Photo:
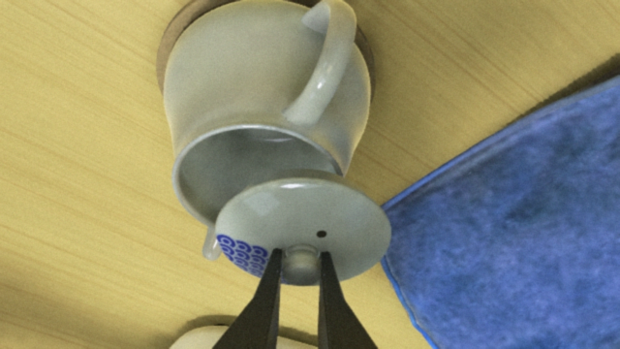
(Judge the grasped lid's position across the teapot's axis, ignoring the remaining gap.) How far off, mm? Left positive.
-17.2 mm

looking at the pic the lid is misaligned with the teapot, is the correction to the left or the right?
to the left

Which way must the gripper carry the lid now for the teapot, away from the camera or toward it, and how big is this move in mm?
Toward the camera, 11.2 mm.

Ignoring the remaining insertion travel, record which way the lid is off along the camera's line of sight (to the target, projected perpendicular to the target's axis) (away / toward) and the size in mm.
Away, 11.2 mm

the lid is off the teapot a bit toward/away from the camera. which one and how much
away, 11.2 mm
